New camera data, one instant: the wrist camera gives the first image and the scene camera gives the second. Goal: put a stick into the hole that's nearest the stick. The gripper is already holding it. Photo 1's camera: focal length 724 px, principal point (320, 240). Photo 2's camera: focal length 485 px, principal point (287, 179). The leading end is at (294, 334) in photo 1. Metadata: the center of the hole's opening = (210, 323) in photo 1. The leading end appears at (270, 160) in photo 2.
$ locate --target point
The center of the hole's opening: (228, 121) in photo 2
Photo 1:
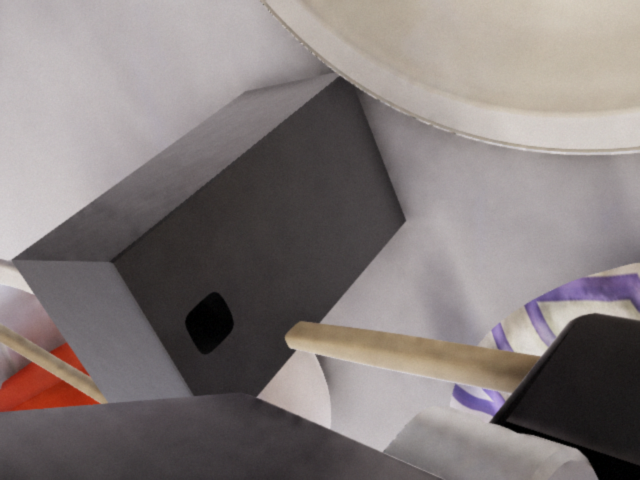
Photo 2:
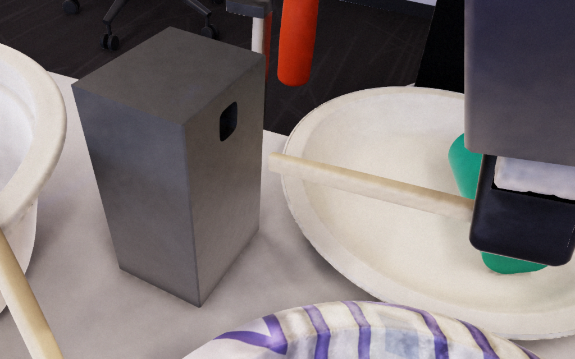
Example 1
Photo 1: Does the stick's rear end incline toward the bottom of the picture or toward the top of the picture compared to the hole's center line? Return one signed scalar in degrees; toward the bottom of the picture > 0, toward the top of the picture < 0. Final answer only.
2
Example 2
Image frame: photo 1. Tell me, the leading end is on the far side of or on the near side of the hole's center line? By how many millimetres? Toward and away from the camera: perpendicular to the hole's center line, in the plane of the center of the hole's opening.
far side, 6.5 mm
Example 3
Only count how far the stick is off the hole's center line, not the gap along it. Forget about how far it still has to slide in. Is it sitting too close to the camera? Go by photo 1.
No
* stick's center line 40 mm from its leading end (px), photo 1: (476, 365)
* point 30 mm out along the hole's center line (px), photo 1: (329, 335)
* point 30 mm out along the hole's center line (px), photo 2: (323, 155)
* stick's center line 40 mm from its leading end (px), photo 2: (414, 197)
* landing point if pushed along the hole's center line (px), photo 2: (220, 142)
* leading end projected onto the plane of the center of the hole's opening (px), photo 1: (234, 328)
